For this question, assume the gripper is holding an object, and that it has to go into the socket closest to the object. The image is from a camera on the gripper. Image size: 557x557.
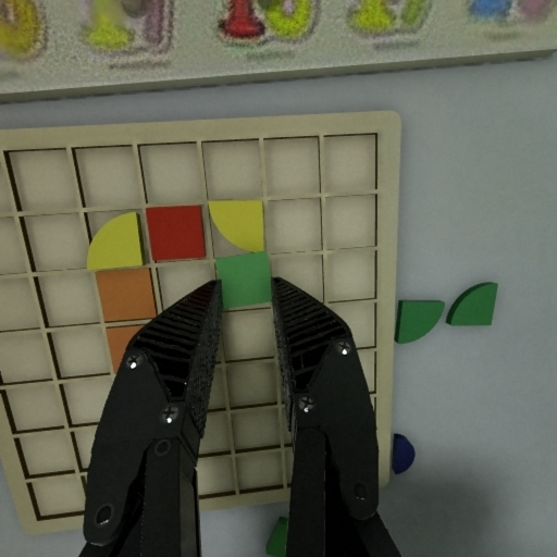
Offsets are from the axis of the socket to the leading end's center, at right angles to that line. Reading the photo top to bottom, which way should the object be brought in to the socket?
Toward the bottom
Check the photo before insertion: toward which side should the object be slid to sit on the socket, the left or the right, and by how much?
The left, 1.6 mm
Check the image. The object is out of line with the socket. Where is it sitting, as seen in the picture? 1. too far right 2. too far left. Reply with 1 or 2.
1
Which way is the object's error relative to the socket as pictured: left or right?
Right
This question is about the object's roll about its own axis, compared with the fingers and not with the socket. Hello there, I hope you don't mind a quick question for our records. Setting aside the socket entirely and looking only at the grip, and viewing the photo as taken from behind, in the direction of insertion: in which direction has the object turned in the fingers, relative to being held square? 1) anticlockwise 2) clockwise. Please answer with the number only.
1
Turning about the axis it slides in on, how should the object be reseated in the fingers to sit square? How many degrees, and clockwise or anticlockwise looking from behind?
6 degrees clockwise
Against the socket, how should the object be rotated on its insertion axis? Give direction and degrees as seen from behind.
Clockwise 5°
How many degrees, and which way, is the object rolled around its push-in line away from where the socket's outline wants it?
5° counterclockwise.
